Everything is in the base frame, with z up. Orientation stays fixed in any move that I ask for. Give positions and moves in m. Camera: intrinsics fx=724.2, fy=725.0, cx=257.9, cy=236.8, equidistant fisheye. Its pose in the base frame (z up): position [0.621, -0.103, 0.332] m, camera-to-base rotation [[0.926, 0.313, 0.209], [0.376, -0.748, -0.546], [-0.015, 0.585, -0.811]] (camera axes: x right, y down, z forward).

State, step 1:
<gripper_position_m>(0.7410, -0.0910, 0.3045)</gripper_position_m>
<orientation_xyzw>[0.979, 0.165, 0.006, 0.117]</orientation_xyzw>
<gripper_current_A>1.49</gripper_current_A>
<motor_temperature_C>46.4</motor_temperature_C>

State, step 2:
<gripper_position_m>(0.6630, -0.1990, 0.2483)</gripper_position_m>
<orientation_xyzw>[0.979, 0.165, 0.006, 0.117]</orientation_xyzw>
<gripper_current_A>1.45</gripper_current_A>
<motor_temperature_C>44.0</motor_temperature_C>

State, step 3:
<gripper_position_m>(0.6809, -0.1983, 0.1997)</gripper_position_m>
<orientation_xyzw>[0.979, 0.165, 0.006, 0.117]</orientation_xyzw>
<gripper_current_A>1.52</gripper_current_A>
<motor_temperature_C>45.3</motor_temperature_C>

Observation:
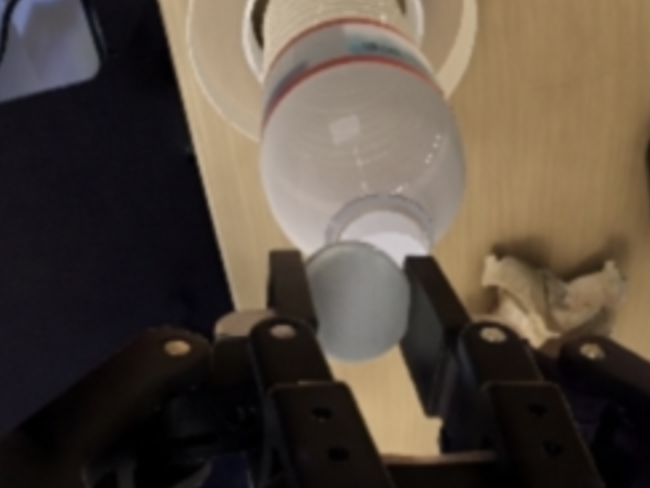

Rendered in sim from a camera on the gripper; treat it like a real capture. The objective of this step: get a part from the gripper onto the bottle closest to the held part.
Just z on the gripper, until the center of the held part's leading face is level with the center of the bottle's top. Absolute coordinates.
(0.6809, -0.1983, 0.1914)
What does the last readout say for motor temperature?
45.3 C
